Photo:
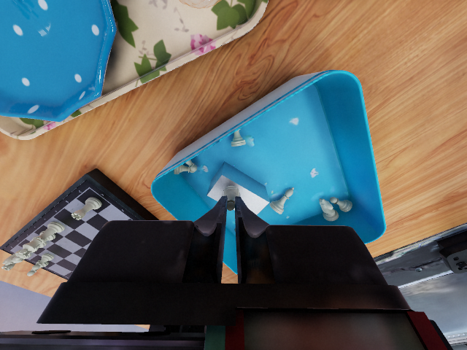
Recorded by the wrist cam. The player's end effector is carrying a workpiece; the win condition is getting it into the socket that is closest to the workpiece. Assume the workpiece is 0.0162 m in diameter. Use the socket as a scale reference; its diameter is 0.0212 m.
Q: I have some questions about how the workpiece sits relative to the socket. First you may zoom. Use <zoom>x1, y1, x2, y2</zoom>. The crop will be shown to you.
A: <zoom>180, 140, 280, 240</zoom>
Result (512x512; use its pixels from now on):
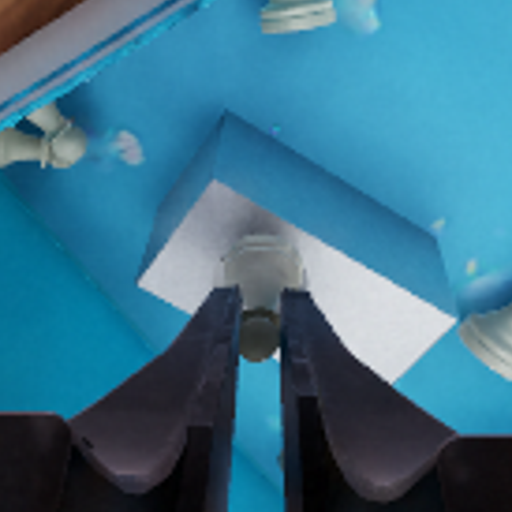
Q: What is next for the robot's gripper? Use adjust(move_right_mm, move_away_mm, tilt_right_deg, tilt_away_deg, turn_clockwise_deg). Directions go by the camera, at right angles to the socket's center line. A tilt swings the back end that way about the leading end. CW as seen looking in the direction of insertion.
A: adjust(-0.5, 9.0, 0, -11, 0)
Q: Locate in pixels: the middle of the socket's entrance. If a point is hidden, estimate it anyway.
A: (259, 284)
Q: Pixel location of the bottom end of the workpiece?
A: (263, 261)
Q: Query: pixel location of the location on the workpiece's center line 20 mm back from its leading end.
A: (257, 338)
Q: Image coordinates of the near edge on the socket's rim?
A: (262, 243)
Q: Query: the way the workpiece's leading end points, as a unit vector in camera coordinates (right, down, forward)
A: [0.05, -0.64, 0.77]
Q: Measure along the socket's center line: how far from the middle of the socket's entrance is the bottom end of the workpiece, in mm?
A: 4.1 mm
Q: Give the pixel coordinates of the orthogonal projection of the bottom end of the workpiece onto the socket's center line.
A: (259, 295)
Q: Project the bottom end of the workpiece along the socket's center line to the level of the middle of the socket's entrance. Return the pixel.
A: (264, 250)
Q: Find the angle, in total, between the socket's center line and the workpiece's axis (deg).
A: 11 deg
